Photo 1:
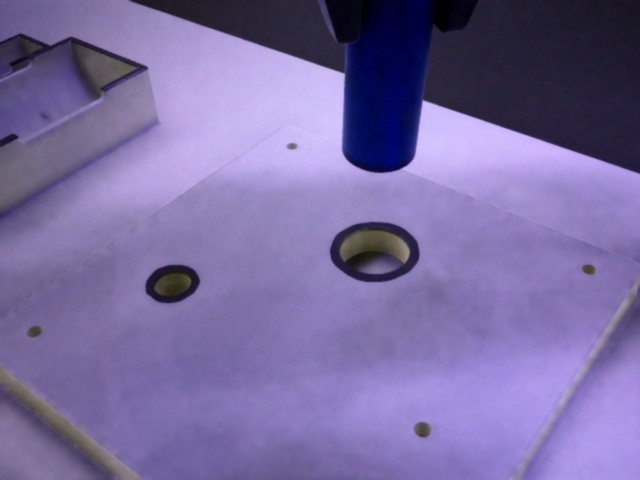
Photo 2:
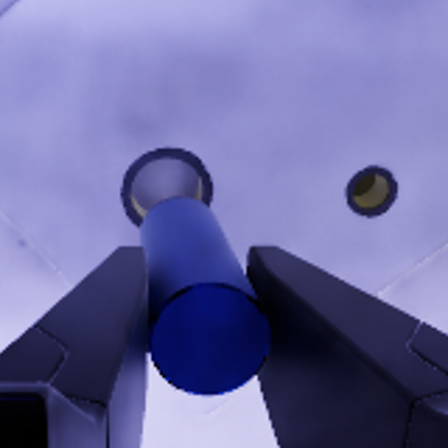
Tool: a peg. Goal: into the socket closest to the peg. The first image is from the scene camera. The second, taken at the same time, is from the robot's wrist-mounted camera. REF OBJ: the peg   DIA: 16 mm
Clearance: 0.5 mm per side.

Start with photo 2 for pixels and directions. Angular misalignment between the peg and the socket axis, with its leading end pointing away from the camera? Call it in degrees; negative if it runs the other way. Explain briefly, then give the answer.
If it were straight, the peg would be seen about 23° from end-on
It's seen about 17° from end-on
Its tail end leans 23 - 17 = 6° towards the camera, so its leading end points away from the camera
Final answer: 6
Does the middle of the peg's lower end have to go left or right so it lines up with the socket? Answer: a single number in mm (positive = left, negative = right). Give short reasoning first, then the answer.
Leading end at (179, 235), socket at (166, 192)
Gap along the axis ≈ 30.4 mm
Pushed straight in, it lands at (167, 186)
Its miss has a component of 2.1 px right
Scale that way ≈ 4.23 px/mm
Offset = 2.1 / 4.23 = 0.5 mm
Final answer: 0.5
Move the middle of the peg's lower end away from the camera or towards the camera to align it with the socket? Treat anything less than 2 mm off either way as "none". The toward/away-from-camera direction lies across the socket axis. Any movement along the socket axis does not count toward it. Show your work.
Photo 2: leading end at (179, 235), socket at (166, 192)
Photo 1: leading end at (378, 149), socket at (374, 250)
Let g be the gap along the axis, d the offset away from photo 2's camera, and s the offset to the right in photo 2
s ≈ 0.5 mm
In photo 2 it looks 8.7 mm out along the axis: 0.33 g + 0.94 d = 8.7
In photo 1 it looks 21.7 mm out along the axis: 0.75 g + 0.57 d - 0.33 s = 21.7
Solving: g = 30.2 mm, d = -1.3 mm
Final answer: none
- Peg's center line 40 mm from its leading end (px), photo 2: (201, 312)
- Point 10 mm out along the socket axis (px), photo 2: (170, 207)
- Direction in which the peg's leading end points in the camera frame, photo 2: [-0.03, -0.22, 0.97]
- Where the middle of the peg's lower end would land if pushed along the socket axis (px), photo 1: (376, 254)
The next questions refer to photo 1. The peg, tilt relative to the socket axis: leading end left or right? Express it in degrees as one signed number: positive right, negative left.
-3
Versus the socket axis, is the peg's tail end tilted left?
No
